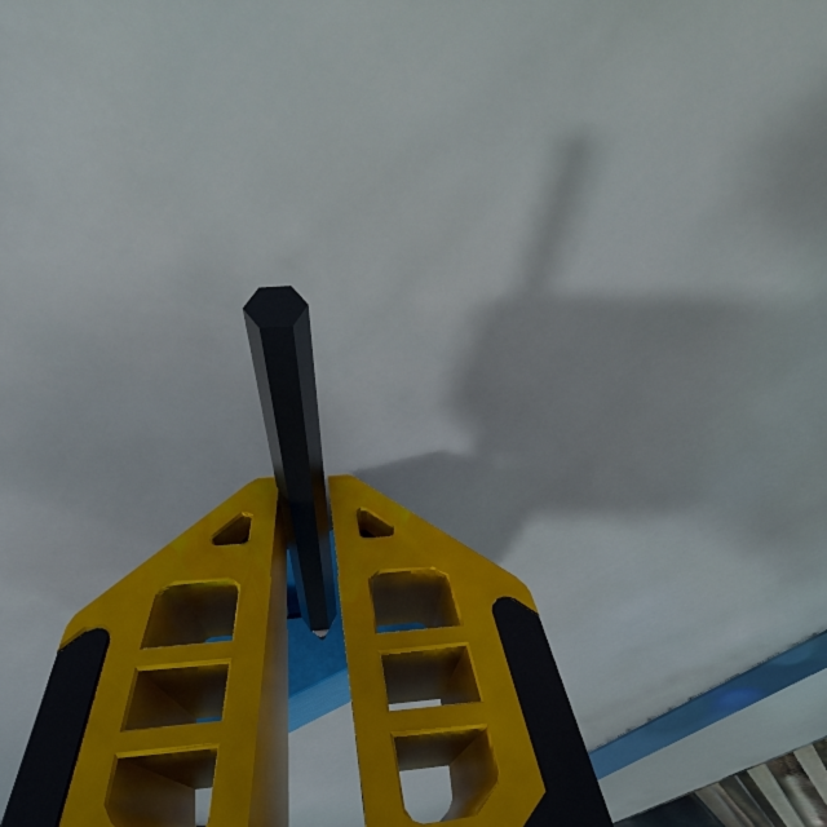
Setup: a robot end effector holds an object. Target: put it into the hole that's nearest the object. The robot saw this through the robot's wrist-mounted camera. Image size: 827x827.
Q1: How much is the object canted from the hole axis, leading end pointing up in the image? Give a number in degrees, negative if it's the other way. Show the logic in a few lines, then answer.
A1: Leading end at [322, 637]
50 mm back along its center line: [307, 533]
If it were straight, that would be at [316, 566]
The difference has a component of 33.3 px up in the image
At about 5.66 px/mm, that's 33.3 / 5.66 = 5.9 mm
Its back end leans asin(5.9 / 50) = 7° that way, so its leading end points down in the image
So: -7
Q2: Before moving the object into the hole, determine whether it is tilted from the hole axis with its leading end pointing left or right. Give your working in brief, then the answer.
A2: Leading end at [322, 637]
50 mm back along its center line: [307, 533]
If it were straight, that would be at [316, 566]
The difference has a component of 10.9 px left
At about 5.94 px/mm, that's 10.9 / 5.94 = 1.8 mm
Its back end leans asin(1.8 / 50) = 2° that way, so its leading end points right
So: right
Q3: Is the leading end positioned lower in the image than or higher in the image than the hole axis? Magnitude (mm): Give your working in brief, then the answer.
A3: Leading end at [322, 637], hole at [293, 599]
Gap along the axis ≈ 5.4 mm
Pushed straight in, it lands at [322, 643]
Its miss has a component of 42.9 px down in the image
Scale that way ≈ 4.31 px/mm
Offset = 42.9 / 4.31 = 10.0 mm
So: lower, 10.0 mm
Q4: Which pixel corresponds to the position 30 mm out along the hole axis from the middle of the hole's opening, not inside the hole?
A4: [285, 557]
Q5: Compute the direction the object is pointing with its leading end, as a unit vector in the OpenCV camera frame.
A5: [-0.05, 0.60, 0.80]
